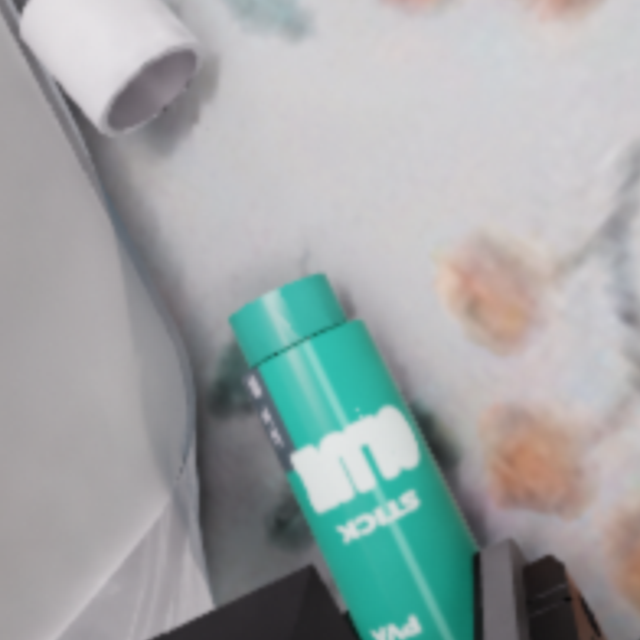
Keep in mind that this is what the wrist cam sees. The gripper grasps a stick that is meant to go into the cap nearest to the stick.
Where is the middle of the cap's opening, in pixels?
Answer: (152, 90)
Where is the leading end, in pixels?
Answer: (276, 296)
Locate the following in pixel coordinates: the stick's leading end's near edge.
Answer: (270, 290)
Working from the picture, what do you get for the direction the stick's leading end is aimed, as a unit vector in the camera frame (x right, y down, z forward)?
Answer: [-0.43, -0.87, 0.24]
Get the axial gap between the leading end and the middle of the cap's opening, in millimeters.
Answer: 42.5 mm
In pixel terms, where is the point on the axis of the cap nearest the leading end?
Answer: (304, 264)
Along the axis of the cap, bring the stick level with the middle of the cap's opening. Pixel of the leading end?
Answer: (131, 125)
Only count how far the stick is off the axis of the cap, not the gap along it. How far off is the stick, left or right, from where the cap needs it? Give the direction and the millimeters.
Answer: 7.3 mm left
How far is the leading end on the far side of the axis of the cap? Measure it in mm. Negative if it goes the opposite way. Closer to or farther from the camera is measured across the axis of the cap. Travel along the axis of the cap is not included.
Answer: 6.6
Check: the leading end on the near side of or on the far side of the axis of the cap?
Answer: Far side
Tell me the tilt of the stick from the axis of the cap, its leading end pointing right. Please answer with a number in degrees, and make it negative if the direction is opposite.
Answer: 15
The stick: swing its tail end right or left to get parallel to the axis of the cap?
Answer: Right
